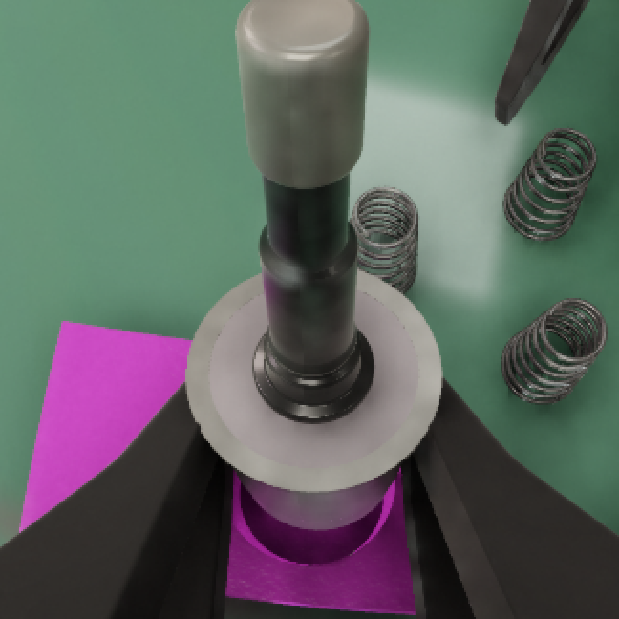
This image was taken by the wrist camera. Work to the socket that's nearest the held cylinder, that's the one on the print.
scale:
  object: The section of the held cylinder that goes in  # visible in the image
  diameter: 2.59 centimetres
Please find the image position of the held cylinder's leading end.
[317, 456]
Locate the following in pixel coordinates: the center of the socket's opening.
[308, 480]
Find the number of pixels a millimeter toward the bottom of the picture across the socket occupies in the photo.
5.7
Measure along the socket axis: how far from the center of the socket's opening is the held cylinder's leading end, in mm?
Hard to tell when looking along the axis: probably 3 to 17 mm. A side view would help.
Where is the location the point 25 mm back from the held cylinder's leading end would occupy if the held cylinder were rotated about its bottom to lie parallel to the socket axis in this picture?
[315, 428]
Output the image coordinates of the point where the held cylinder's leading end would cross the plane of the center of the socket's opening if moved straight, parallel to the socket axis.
[318, 465]
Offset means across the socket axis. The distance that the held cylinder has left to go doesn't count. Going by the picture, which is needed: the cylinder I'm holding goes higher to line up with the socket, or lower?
lower
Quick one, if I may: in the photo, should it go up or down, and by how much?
Down, 2.6 mm
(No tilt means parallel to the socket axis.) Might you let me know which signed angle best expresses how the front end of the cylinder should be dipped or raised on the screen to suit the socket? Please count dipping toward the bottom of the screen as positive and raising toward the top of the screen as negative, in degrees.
-11°
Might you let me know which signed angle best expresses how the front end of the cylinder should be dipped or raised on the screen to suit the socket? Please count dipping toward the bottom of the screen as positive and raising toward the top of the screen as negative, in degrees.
-11°
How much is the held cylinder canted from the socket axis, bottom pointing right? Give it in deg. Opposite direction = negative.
0
